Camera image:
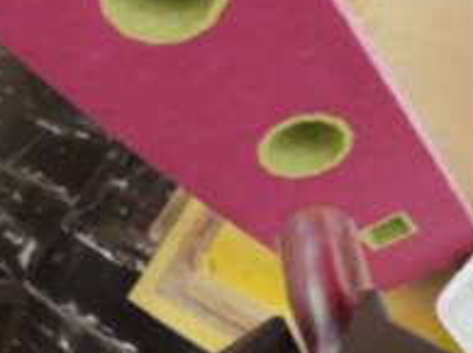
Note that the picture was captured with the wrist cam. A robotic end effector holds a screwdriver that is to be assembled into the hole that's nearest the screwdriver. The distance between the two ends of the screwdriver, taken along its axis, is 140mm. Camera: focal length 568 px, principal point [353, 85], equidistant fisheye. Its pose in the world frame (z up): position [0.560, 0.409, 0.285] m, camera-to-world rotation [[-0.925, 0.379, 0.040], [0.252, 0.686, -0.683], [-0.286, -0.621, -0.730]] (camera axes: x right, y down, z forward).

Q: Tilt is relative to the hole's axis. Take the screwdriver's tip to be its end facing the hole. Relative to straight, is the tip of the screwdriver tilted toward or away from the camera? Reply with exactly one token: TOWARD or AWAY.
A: TOWARD
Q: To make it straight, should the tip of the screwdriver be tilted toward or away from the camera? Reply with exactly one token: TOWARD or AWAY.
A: AWAY
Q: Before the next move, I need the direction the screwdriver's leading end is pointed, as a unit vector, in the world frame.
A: [-0.05, -1.00, 0.08]
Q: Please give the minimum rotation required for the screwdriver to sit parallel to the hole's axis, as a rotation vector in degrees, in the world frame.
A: [4, 0, 3]
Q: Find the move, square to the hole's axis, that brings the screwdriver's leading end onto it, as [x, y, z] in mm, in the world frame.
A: [0.7, 0.0, -18.2]
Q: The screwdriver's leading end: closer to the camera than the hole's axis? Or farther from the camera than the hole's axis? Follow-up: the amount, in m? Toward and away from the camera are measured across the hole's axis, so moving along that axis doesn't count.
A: closer, 0.0179 m
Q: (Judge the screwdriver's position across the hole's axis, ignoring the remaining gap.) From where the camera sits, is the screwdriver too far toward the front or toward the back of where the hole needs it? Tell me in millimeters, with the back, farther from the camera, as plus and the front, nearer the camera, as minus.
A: -17.9 mm
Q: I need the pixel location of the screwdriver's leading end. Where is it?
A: [312, 218]
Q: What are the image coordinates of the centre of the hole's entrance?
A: [305, 147]
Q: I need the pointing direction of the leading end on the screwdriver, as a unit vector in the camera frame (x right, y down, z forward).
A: [-0.22, -0.75, 0.62]
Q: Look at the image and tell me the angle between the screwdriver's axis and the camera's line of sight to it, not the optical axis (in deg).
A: 63.6°
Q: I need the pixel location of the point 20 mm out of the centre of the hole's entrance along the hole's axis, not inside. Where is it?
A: [318, 197]
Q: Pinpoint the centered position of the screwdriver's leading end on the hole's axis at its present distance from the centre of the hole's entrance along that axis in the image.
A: [332, 246]
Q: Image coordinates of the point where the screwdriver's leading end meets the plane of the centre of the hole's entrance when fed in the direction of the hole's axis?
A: [286, 114]
